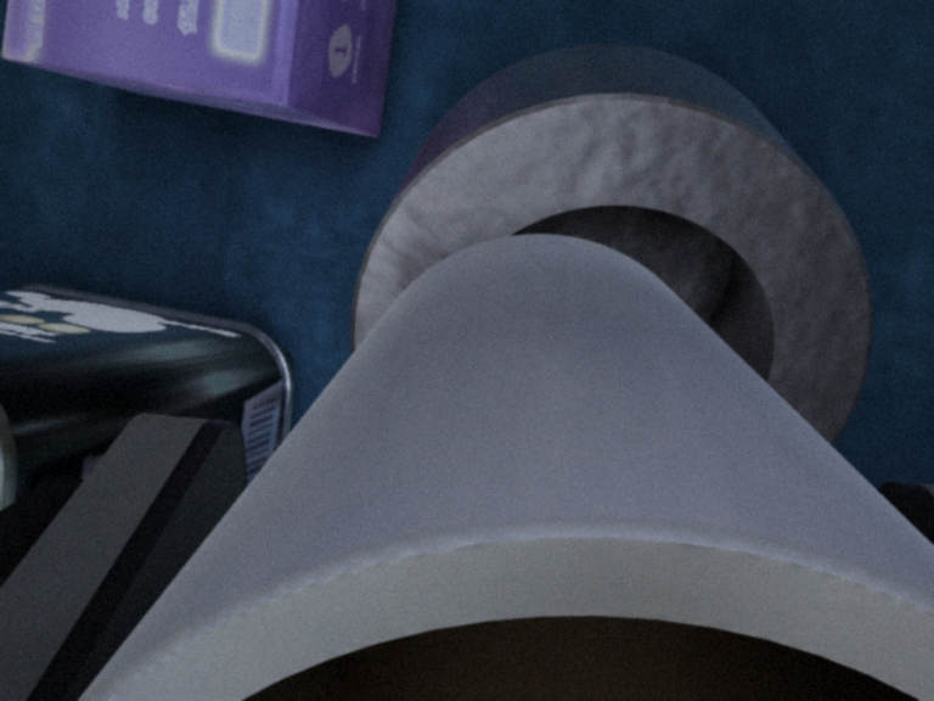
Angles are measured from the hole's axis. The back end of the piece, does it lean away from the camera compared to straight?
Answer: No

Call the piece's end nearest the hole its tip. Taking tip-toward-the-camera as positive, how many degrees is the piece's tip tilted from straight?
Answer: -14 degrees

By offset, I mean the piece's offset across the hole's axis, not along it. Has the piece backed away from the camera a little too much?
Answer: No

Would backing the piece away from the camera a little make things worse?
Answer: No

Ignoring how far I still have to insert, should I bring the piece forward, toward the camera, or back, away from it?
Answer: I should bring it back.

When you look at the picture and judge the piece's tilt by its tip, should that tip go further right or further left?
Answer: The tip should go further right.

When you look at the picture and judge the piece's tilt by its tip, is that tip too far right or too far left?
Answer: The tip is too far left.

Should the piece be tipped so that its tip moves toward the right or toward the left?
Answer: Its tip should move toward the right.

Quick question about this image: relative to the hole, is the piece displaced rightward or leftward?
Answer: It's displaced leftward.
